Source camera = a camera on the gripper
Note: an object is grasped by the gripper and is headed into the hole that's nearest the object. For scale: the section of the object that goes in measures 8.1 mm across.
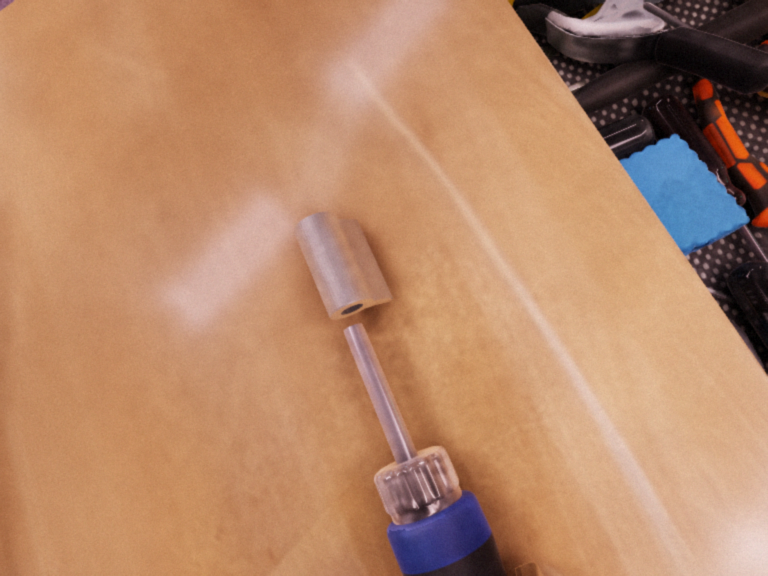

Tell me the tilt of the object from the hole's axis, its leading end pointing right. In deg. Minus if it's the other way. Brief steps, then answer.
Leading end at (352, 327)
50 mm back along its center line: (406, 455)
If it were straight, that would be at (407, 455)
The difference has a component of 1.0 px left
At about 2.85 px/mm, that's 1.0 / 2.85 = 0.4 mm
Its tail end leans asin(0.4 / 50) = 0° that way
=> 0

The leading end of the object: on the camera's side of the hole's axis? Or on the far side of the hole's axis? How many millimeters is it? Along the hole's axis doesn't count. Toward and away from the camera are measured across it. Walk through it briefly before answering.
Leading end at (352, 327), hole at (352, 309)
Gap along the axis ≈ 6.5 mm
Pushed straight in, it lands at (346, 312)
Its miss has a component of 0.2 px away from the camera
Scale that way ≈ 0.61 px/mm
Offset = 0.2 / 0.61 = 0.3 mm
=> far side, 0.3 mm
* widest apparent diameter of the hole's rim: 24 px
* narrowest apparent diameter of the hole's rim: 6 px
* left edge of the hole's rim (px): (340, 314)
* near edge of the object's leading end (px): (351, 325)
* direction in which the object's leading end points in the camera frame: [-0.40, -0.88, 0.25]
